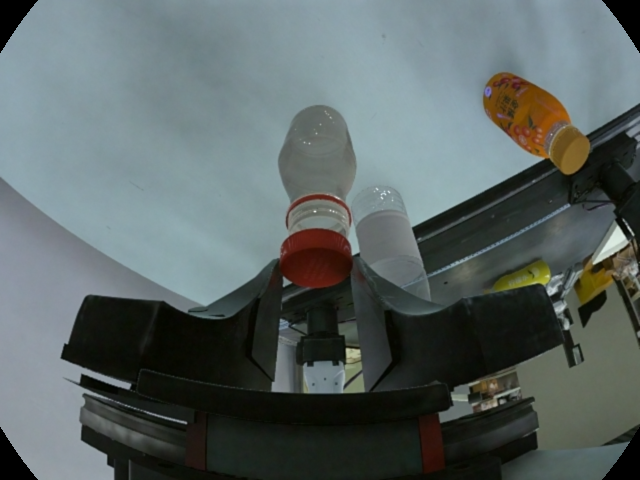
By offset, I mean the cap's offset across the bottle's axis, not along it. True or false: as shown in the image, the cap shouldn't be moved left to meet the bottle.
True
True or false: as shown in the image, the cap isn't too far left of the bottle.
False
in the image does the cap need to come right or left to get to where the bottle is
right
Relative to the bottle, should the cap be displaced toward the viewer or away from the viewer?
Toward the viewer
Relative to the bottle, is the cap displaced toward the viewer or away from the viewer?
Away from the viewer
